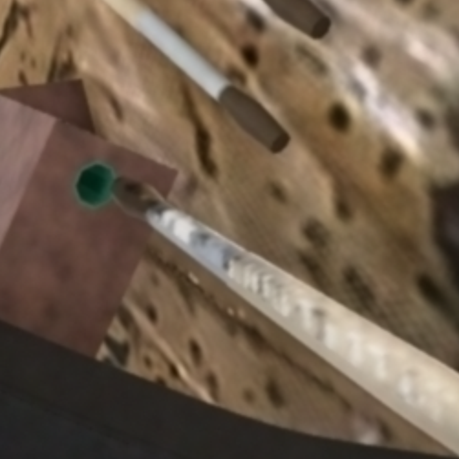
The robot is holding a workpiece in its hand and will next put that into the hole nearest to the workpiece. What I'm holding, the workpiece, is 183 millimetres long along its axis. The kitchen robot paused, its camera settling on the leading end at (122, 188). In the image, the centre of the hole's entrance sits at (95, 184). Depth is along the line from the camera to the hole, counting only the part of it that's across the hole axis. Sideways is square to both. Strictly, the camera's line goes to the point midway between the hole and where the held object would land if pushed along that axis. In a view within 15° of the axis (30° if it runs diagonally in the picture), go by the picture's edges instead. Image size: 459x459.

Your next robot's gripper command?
Swing the workpiece's back end 3 degrees toward the top of the picture, pivoting on its leading end. Move the workpiece 1.6 mm toward the bottom of the picture. Then slide it straight in.
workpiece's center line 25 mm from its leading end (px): (181, 229)
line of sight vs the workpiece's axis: 23 degrees
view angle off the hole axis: 23 degrees
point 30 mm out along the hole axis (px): (169, 224)
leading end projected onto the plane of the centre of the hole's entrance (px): (100, 177)
